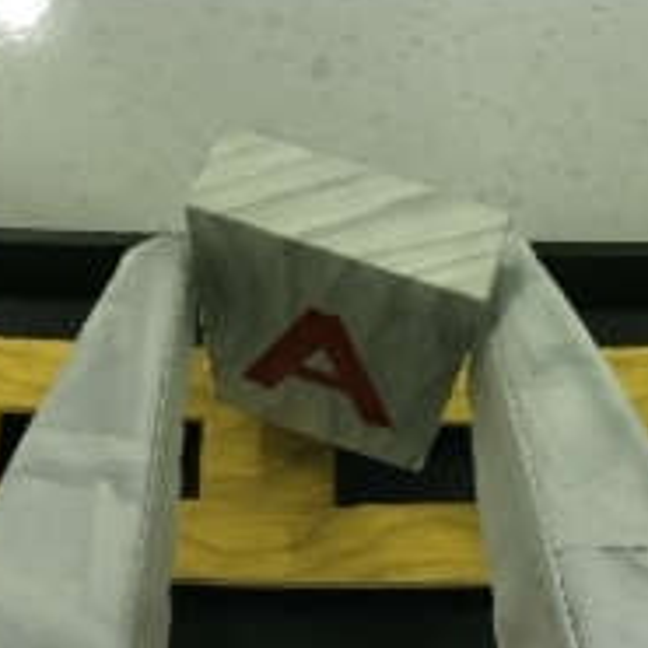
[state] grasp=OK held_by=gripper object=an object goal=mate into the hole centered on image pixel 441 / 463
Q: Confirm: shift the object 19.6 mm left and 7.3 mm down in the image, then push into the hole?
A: No. That move goes the wrong way. Swing the object's upper end 8.2 degrees down in the image, pivoting on its lower end. Twist it 19.8 degrees counterclockwise, as seen from its upper end. Move the object 19.6 mm right and 7.3 mm down in the image. Then guide it straight in.
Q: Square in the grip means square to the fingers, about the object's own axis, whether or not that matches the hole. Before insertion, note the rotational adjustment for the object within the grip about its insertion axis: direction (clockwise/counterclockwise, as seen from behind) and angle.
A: Counterclockwise, 19.2°
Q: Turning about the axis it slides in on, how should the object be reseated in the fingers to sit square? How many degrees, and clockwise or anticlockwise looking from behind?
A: 19.2 degrees anticlockwise
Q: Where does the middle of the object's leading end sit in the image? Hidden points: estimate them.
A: [327, 405]
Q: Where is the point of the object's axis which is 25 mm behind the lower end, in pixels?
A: [334, 335]
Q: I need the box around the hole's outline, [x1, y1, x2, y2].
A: [333, 420, 548, 505]
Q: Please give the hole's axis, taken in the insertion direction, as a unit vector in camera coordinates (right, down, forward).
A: [0.00, 0.46, 0.89]
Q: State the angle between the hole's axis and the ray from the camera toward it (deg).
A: 13.7
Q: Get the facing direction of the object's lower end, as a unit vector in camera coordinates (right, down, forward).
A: [0.00, 0.58, 0.81]
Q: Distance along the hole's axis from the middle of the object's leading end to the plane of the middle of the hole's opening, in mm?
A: Can't tell exactly from nearly end-on: about 4 to 21 mm. A side view would settle it.
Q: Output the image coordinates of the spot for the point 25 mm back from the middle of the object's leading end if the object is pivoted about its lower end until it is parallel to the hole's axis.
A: [335, 360]
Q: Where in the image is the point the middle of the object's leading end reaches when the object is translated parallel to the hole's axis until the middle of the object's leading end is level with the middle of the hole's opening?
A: [324, 423]
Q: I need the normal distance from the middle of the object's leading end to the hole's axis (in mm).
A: 20.9
